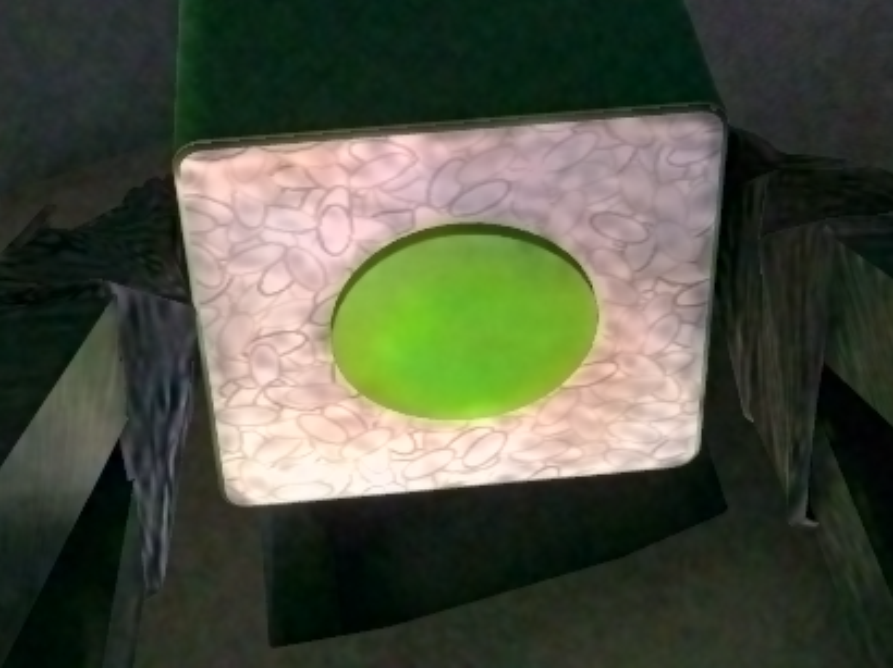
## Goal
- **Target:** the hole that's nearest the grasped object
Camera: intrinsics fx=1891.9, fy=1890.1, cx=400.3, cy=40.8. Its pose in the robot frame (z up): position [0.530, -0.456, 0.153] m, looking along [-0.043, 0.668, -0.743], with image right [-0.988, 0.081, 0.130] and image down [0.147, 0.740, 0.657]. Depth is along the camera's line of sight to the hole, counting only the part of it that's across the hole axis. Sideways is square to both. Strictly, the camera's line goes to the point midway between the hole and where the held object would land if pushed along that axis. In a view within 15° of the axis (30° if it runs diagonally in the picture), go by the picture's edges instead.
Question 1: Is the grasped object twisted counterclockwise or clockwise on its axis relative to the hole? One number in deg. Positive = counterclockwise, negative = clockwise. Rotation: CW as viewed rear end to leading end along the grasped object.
-2
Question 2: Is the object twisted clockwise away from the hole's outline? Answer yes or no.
Yes
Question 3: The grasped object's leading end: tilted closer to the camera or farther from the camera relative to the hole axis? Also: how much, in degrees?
0°
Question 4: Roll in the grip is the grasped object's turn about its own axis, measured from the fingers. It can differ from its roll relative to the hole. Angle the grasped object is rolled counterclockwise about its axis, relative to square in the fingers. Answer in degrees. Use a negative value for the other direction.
1
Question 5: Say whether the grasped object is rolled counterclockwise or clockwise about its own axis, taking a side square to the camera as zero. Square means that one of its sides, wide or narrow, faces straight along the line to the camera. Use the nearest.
counterclockwise
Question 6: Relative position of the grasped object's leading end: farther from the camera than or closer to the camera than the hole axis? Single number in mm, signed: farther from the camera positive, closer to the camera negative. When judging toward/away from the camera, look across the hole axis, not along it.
-2.1
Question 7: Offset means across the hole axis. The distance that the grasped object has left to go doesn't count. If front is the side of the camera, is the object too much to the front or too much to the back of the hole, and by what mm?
Too much to the front, 2.1 mm.
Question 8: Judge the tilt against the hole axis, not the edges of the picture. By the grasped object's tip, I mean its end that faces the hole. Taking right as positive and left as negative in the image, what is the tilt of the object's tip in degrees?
-17°
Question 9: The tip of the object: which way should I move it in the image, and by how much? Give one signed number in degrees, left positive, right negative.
-17°
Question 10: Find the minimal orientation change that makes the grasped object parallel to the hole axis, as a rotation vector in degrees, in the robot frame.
[-4, -1, 17]
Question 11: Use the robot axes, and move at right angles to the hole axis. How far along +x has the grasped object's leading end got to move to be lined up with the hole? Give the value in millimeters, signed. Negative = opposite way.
1.6
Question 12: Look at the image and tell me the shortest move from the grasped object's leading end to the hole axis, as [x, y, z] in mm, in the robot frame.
[1.6, 0.4, -1.7]
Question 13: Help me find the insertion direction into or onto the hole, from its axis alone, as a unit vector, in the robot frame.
[-0.23, 0.97, 0.00]
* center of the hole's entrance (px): (473, 465)
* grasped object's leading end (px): (448, 387)
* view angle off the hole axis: 36°
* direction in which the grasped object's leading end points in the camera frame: [0.04, 0.79, 0.61]
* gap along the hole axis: 13.8 mm
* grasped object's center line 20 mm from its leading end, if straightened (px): (370, 237)
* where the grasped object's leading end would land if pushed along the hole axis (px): (494, 476)
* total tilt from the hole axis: 17°
